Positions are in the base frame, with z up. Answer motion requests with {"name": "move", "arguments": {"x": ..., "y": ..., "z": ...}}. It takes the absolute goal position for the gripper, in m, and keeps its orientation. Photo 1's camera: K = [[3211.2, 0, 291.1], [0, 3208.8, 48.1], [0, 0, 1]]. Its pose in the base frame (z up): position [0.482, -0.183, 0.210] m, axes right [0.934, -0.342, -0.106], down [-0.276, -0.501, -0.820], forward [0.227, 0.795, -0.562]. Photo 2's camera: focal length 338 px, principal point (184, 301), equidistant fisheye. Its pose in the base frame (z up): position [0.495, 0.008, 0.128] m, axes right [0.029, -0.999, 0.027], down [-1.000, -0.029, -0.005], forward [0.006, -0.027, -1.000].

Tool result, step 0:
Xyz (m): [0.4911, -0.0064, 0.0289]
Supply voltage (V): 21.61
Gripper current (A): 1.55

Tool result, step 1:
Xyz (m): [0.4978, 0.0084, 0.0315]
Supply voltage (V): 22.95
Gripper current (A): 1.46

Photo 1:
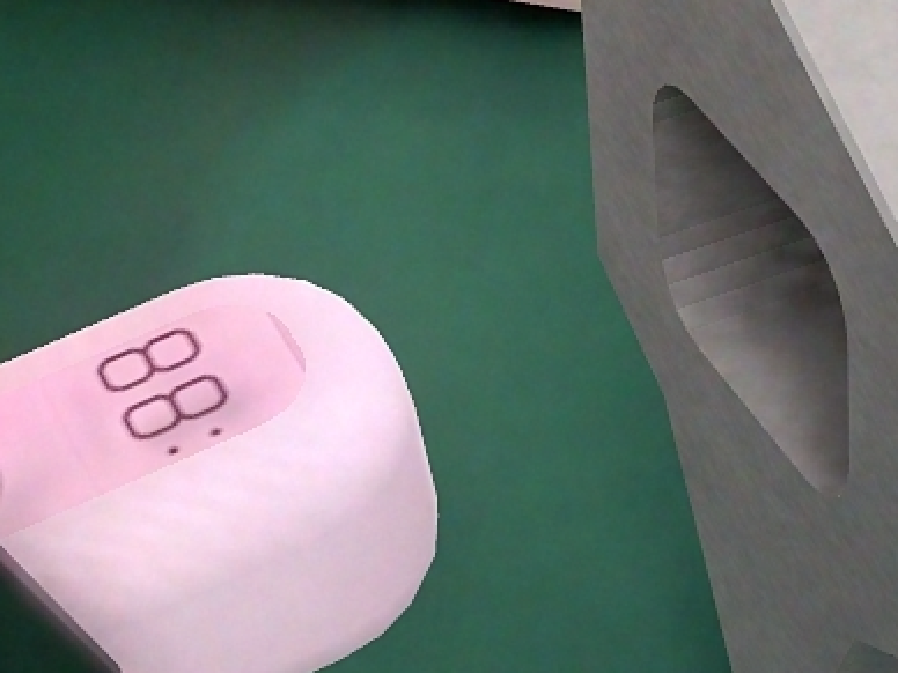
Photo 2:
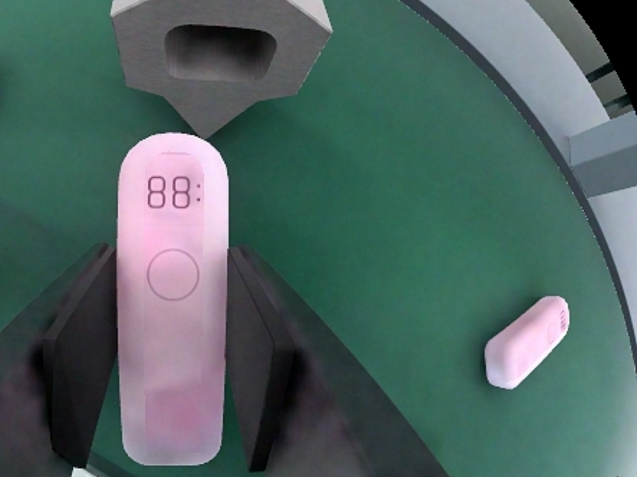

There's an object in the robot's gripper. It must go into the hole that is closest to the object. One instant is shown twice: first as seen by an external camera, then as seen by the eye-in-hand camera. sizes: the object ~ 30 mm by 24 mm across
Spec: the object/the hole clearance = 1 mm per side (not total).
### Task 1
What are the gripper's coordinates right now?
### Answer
[0.4978, 0.0084, 0.0315]
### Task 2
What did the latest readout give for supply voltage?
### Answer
22.95 V
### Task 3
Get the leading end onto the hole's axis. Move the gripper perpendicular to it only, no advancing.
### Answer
{"name": "move", "arguments": {"x": 0.4981, "y": -0.0044, "z": 0.0433}}
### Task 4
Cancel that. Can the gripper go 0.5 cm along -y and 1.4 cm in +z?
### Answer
{"name": "move", "arguments": {"x": 0.4978, "y": 0.0034, "z": 0.0455}}
